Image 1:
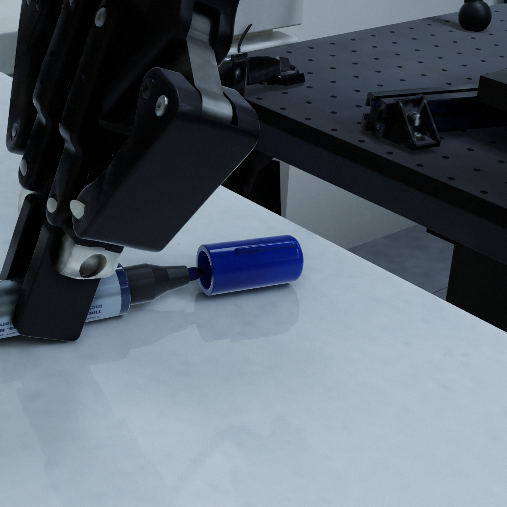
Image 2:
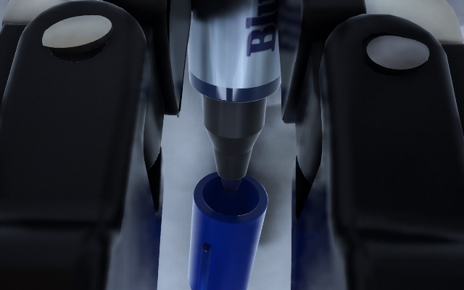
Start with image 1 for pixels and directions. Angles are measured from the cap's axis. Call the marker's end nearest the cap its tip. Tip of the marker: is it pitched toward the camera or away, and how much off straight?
Away, 3.9°
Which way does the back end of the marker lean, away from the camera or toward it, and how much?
Toward the camera, 3.9 degrees.
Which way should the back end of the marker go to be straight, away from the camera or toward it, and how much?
Away from the camera, 3.9 degrees.
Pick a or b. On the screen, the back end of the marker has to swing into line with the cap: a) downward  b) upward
b
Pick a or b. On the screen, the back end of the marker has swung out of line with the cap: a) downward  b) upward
a
